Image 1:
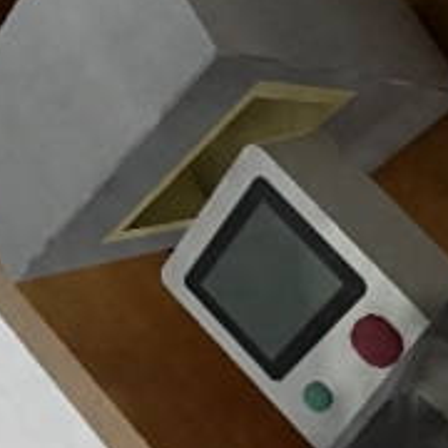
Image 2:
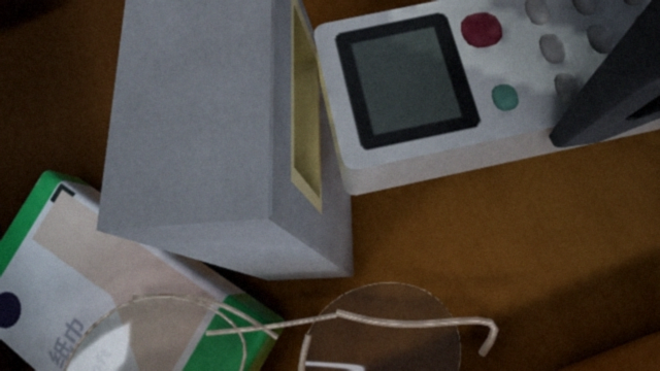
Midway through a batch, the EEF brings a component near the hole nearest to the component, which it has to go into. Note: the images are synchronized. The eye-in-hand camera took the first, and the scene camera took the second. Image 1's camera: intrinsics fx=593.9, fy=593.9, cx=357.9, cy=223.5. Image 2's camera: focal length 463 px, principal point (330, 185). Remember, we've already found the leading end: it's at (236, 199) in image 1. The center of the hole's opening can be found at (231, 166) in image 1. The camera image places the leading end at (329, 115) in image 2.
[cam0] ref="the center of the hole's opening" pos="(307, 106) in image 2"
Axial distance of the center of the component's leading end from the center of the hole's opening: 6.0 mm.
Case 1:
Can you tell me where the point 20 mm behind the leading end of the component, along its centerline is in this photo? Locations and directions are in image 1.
(301, 266)
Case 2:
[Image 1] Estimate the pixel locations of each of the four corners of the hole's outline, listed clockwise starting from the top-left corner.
(254, 96), (338, 103), (215, 215), (121, 231)
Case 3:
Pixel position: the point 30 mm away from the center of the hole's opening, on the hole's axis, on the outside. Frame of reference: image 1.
(303, 289)
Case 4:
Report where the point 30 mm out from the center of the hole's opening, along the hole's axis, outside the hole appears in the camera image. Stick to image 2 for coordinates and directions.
(420, 94)
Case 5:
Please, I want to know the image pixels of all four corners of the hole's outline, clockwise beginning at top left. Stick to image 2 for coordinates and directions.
(293, 4), (317, 62), (319, 198), (294, 167)
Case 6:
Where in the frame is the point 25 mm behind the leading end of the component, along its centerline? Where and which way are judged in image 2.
(421, 96)
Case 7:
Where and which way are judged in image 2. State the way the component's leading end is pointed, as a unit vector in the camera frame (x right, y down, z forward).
[-0.98, 0.21, -0.01]
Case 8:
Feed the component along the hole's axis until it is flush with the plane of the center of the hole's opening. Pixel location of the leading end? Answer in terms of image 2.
(307, 118)
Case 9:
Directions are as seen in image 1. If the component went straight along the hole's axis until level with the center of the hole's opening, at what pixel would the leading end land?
(222, 175)
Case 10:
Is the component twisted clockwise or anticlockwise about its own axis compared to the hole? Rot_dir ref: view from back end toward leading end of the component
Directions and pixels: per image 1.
Anticlockwise
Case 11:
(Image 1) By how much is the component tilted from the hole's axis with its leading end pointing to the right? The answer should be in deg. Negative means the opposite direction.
-13
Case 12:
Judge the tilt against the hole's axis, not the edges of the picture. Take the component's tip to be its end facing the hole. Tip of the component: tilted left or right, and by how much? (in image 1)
Left by 13°
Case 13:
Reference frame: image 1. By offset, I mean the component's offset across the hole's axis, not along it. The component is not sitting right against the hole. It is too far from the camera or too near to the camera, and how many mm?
Too far from the camera, by 2.2 mm.
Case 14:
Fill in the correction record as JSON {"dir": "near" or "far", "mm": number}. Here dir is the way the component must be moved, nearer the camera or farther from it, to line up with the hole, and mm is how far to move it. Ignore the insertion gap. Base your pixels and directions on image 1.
{"dir": "near", "mm": 2.2}
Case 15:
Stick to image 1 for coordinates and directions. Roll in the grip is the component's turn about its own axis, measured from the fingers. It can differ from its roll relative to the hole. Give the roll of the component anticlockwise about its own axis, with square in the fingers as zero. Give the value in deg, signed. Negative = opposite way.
8
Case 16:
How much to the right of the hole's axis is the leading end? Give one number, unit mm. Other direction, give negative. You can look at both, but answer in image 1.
-2.4
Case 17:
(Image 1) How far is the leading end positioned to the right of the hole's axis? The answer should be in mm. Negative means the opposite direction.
-2.4
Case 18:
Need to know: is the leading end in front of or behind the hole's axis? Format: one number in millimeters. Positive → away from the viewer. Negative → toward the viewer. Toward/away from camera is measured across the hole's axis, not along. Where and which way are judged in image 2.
-1.2
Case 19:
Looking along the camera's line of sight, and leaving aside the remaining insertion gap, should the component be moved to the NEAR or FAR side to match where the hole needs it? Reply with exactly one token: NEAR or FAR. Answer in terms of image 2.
FAR
